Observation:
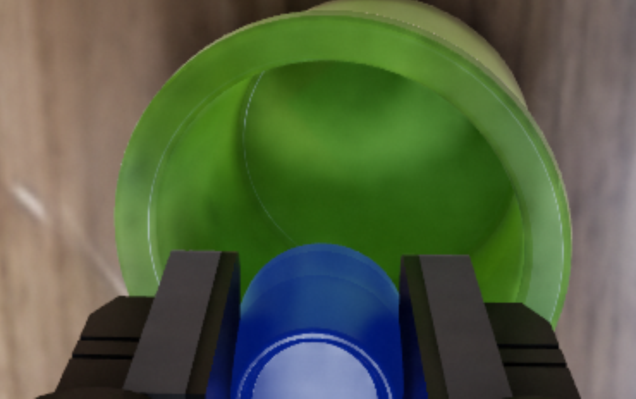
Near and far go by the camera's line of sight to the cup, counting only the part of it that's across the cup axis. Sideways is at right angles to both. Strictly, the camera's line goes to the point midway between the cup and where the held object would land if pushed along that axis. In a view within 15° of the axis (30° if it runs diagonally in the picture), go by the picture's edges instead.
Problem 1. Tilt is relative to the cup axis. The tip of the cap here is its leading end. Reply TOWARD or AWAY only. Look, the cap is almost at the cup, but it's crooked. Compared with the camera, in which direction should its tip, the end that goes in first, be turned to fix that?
TOWARD

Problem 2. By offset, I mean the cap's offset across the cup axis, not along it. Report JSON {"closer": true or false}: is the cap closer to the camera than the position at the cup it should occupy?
{"closer": false}

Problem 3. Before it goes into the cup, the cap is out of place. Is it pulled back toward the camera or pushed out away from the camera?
Pushed out

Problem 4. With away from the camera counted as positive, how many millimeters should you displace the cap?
-8.5 mm

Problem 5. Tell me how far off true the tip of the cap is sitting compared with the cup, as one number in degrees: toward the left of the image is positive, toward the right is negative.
5°

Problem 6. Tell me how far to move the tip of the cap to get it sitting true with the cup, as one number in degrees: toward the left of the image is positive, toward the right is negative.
-5°

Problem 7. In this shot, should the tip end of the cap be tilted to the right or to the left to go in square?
It should be tilted to the right.
